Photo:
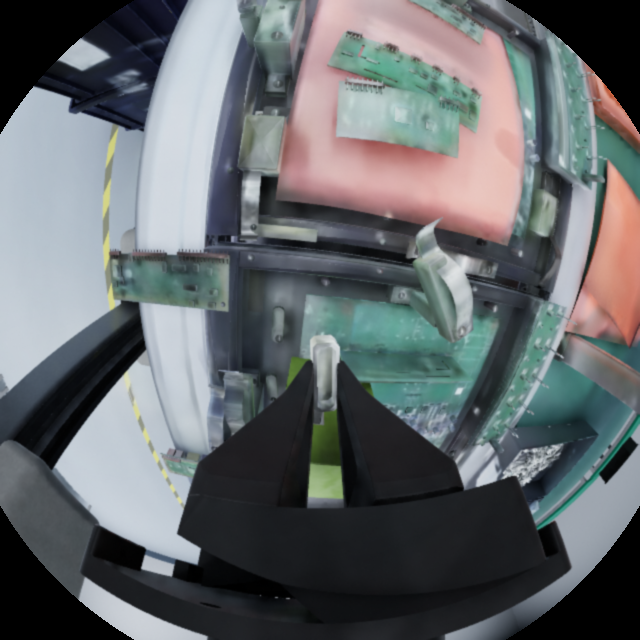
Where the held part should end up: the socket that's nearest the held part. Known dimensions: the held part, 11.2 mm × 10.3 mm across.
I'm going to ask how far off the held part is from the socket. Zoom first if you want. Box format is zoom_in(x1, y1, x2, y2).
zoom_in(210, 300, 400, 490)
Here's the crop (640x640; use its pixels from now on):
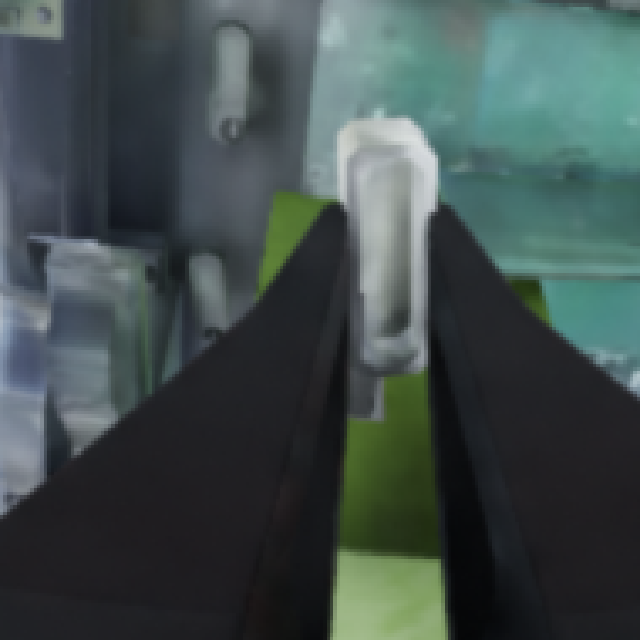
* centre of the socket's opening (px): (342, 390)
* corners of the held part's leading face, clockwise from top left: (345, 338), (413, 331), (428, 372), (355, 380)
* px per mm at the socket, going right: 6.0
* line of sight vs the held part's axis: 52°
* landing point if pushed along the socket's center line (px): (370, 433)
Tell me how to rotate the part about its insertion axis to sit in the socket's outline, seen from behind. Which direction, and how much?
Clockwise, 9 degrees
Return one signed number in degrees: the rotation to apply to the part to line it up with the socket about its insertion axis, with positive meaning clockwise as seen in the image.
9
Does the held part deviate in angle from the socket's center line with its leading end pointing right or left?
right
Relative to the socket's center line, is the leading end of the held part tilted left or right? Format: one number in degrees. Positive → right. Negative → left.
+8
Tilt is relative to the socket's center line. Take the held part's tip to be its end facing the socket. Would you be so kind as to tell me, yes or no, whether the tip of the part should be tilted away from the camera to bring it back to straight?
Yes
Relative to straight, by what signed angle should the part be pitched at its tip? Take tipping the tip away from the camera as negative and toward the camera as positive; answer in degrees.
-4°
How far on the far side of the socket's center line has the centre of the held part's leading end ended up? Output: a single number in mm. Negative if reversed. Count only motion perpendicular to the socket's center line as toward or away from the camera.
-9
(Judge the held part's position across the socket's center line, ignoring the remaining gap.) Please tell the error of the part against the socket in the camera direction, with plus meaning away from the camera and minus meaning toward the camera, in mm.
-9 mm
